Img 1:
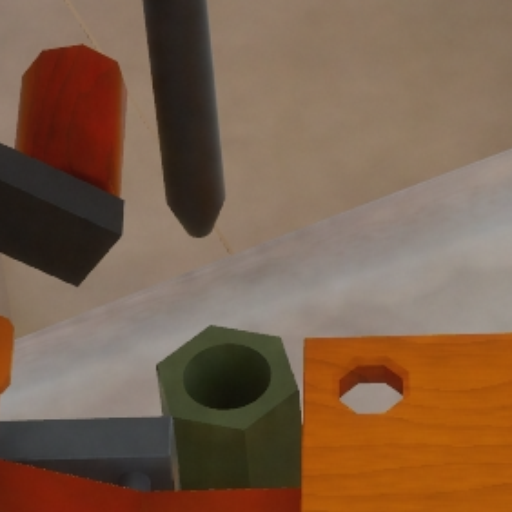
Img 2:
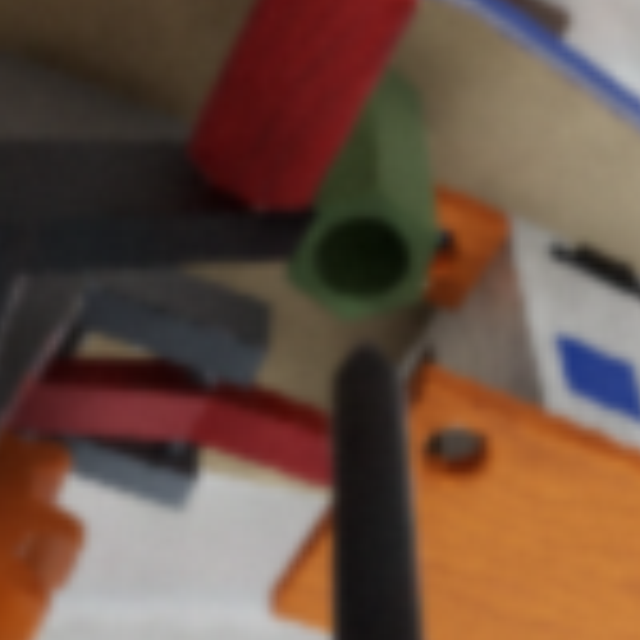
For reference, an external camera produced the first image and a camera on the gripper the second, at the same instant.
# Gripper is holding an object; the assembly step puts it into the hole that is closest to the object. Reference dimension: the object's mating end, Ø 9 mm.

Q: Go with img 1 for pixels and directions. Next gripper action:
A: Shift the object 1.8 mm right and 4.3 mm closer to the camera. Then guide it straight in.
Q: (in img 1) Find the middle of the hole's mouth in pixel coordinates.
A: [227, 376]
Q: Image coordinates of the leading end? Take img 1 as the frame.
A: [199, 229]
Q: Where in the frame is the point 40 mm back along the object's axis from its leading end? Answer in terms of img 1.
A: [177, 28]
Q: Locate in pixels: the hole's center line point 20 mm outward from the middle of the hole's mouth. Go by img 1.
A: [217, 287]
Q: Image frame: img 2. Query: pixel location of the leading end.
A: [366, 352]
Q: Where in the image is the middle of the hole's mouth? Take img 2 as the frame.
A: [361, 258]
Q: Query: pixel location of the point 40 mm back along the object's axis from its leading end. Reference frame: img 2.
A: [376, 594]
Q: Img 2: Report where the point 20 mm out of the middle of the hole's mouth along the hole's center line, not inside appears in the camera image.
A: [365, 341]
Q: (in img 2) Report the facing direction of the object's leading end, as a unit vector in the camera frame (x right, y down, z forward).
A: [-0.02, -0.67, 0.74]
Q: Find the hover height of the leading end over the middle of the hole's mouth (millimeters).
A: 28.6 mm
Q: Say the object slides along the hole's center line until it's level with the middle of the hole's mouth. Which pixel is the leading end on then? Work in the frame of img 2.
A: [360, 231]
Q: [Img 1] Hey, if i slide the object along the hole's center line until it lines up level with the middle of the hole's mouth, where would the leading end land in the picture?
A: [213, 357]
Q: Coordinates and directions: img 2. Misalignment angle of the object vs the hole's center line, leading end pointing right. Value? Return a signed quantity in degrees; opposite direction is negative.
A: 0
